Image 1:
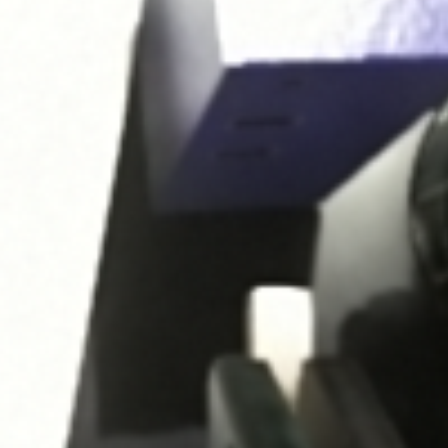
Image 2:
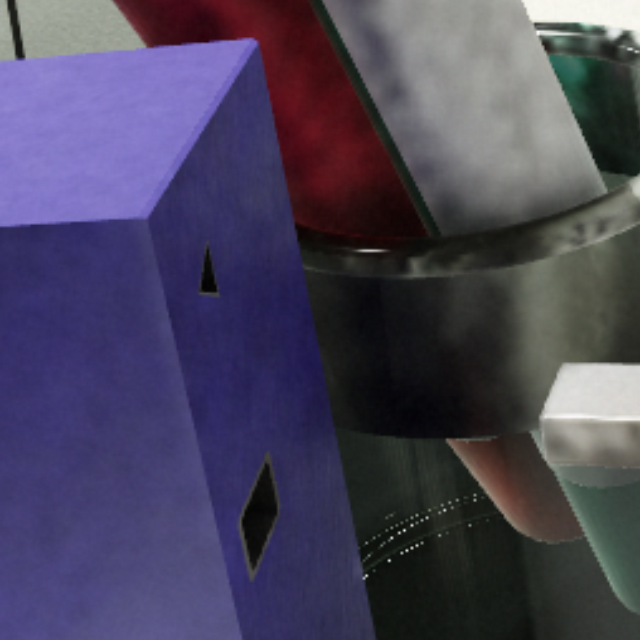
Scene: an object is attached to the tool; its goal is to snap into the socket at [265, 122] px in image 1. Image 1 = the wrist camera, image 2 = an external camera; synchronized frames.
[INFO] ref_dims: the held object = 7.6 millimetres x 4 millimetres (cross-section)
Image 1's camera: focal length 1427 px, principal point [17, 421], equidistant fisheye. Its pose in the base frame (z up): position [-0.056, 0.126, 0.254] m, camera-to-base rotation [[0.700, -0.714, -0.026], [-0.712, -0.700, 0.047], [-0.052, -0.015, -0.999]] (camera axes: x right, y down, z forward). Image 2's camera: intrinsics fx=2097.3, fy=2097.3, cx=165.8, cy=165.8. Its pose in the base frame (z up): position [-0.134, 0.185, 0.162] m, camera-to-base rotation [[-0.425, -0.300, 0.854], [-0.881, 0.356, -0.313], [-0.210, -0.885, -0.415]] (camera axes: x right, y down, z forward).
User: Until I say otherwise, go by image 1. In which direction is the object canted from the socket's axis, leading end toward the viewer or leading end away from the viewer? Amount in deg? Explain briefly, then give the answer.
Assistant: If it were straight, the object would be seen about 85° from end-on
It's seen about 85° from end-on
Its rear end leans 85 - 85 = 0°
Answer: 0 deg
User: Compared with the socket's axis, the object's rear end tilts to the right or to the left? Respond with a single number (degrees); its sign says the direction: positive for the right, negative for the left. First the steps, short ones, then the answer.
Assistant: Leading end at [280, 291]
10 mm back along its center line: [279, 373]
If it were straight, that would be at [286, 372]
The difference has a component of 7.4 px to the left
At about 8.17 px/mm, that's 7.4 / 8.17 = 0.9 mm
Its rear end leans asin(0.9 / 10) = 5° that way, so its leading end points to the right
Answer: -5
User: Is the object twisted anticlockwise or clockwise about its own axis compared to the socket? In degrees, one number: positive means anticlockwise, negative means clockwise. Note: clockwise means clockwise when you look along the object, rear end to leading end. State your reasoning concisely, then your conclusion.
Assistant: Across its leading end, its midline runs from [249, 290] to [310, 292]
Matched to the socket, that would run from [250, 290] to [310, 292]
So it's rolled about 0°
Answer: 0
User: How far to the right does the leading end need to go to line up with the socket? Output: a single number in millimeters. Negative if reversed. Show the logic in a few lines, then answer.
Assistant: Leading end at [280, 291], socket at [265, 122]
Gap along the axis ≈ 23.2 mm
Pushed straight in, it lands at [263, 106]
Its miss has a component of 0.5 px to the left
Scale that way ≈ 7.83 px/mm
Offset = 0.5 / 7.83 = 0.1 mm
Answer: 0.1
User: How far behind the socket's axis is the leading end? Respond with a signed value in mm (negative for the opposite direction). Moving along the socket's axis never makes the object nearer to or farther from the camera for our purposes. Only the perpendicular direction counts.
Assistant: -9.4
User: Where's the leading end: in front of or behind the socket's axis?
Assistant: in front
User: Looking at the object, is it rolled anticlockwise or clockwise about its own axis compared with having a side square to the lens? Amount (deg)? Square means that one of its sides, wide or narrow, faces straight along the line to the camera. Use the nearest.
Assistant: Can't tell exactly from this view: probably between 28 deg clockwise and 6 deg anticlockwise. I'd look again from closer, or from another side.
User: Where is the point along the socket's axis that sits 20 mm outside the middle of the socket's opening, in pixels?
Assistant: [279, 273]
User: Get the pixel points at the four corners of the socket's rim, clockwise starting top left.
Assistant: [236, 119], [299, 116], [293, 124], [231, 127]
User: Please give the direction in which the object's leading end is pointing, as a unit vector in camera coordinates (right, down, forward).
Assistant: [0.02, -1.00, 0.00]
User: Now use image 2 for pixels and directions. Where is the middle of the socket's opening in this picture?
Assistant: [260, 515]
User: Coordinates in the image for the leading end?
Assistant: [552, 412]
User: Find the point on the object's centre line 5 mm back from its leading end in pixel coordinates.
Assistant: [625, 415]
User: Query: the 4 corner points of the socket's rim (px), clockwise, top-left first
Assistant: [267, 458], [278, 510], [252, 573], [240, 520]
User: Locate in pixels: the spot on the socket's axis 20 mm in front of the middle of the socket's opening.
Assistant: [527, 511]
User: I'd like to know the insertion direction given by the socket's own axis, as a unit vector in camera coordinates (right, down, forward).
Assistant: [-0.94, 0.07, 0.33]
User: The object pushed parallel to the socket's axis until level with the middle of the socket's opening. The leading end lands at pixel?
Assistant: [231, 422]
